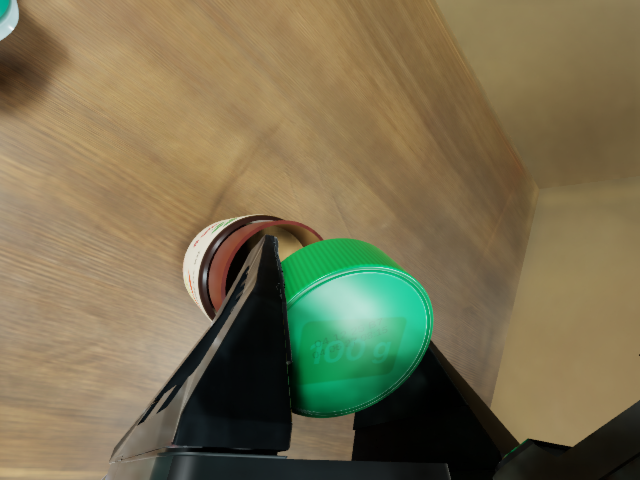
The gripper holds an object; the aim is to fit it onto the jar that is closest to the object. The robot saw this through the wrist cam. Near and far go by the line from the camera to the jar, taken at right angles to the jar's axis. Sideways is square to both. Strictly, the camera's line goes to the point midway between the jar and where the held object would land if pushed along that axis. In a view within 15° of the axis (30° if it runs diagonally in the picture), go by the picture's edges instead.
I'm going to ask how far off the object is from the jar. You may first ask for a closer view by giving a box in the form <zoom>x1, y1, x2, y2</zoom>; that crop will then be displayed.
<zoom>80, 160, 400, 480</zoom>
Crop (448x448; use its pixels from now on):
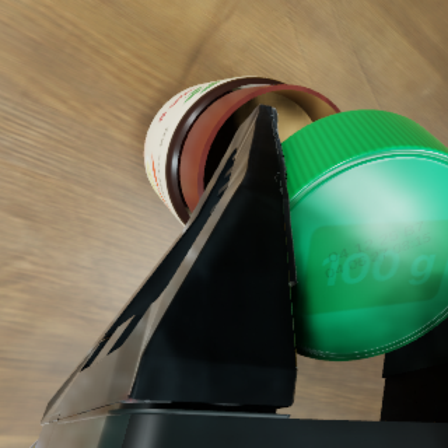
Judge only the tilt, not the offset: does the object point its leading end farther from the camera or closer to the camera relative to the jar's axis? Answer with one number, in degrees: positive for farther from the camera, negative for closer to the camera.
9
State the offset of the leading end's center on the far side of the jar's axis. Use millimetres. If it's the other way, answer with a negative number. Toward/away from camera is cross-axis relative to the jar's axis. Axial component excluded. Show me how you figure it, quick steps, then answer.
Leading end at (353, 210), jar at (288, 173)
Gap along the axis ≈ 18.5 mm
Pushed straight on, it lands at (321, 198)
Its miss has a component of 39.1 px farther from the camera
Scale that way ≈ 2.46 px/mm
Offset = 39.1 / 2.46 = 15.9 mm
Answer: 15.9
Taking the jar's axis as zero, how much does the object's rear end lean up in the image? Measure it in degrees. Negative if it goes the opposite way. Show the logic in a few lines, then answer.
Leading end at (353, 210)
20 mm back along its center line: (377, 254)
If it were straight, that would be at (398, 228)
The difference has a component of 31.8 px down in the image
At about 3.87 px/mm, that's 31.8 / 3.87 = 8.2 mm
Its rear end leans asin(8.2 / 20) = 24° that way, so its leading end points up in the image
Answer: -24
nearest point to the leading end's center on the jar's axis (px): (318, 183)
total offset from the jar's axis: 16.5 mm
